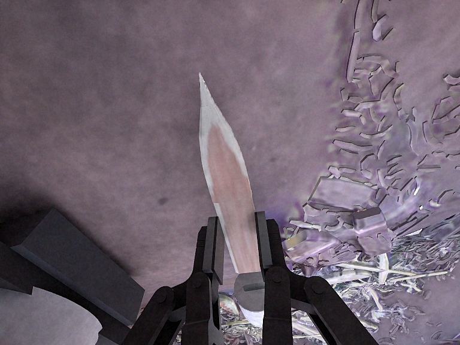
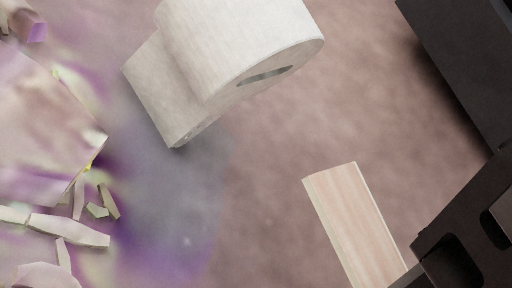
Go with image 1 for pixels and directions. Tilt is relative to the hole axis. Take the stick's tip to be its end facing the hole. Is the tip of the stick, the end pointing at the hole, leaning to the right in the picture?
No
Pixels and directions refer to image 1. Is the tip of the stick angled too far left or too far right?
Too far left
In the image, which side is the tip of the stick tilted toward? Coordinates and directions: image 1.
Left
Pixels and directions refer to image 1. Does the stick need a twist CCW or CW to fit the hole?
It needs a 2° twist CCW.
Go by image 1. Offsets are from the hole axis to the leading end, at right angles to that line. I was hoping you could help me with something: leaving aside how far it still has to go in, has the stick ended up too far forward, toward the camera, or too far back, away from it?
forward
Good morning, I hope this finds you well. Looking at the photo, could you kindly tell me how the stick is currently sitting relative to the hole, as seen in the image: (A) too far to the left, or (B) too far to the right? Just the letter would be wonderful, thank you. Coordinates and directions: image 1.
B
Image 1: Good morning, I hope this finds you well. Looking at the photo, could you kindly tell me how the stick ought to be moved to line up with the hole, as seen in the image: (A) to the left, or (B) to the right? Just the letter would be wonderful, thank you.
A
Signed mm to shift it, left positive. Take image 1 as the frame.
0.8 mm
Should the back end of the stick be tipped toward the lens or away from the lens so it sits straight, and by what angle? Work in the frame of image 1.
Toward the lens, 3°
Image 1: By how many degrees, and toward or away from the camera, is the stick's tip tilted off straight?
3 degrees, toward the camera.
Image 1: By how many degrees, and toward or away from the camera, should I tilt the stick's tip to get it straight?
3 degrees, away from the camera.
